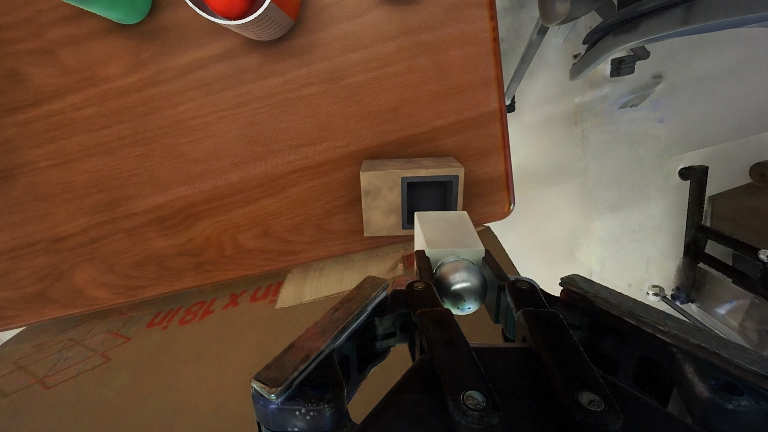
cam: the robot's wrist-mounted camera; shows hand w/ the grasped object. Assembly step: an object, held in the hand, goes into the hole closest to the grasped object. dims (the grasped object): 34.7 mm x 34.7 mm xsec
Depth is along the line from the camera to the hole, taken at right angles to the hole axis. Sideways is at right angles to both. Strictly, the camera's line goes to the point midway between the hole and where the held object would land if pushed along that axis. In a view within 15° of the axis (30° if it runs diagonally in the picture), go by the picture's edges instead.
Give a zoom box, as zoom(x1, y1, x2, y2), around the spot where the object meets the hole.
zoom(310, 130, 540, 360)
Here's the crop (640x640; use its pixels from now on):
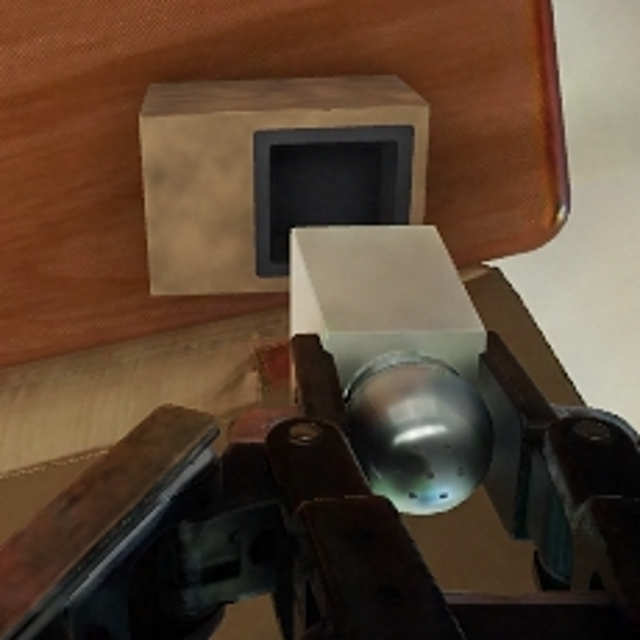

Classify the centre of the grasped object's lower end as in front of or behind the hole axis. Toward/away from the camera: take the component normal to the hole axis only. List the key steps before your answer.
Leading end at [361, 292], hole at [332, 203]
Gap along the axis ≈ 34.7 mm
Pushed straight in, it lands at [340, 241]
Its miss has a component of 37.9 px away from the viewer
Scale that way ≈ 3.28 px/mm
Offset = 37.9 / 3.28 = 11.6 mm
Final answer: behind

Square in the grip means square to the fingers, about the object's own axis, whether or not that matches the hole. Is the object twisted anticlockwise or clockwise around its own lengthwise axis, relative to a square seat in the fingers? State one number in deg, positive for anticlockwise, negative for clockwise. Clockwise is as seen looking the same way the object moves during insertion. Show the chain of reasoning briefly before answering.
Across its leading end, its midline runs from [290, 293] to [431, 291]
Square in the fingers, that would run from [290, 293] to [431, 291]
So it's rolled about 0°
Final answer: 0

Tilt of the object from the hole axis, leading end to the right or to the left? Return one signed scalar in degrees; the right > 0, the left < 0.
1

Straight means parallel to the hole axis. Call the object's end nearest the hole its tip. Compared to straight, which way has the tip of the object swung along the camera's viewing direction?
Away from the camera

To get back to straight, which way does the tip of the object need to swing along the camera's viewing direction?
Toward the camera

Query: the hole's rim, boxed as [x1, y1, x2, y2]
[268, 140, 398, 263]

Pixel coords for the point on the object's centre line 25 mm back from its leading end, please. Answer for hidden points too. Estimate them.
[376, 333]

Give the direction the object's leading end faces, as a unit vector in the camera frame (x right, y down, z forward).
[0.04, -0.30, 0.95]

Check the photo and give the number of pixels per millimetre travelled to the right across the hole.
3.6

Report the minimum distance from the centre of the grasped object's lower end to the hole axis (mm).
11.8 mm
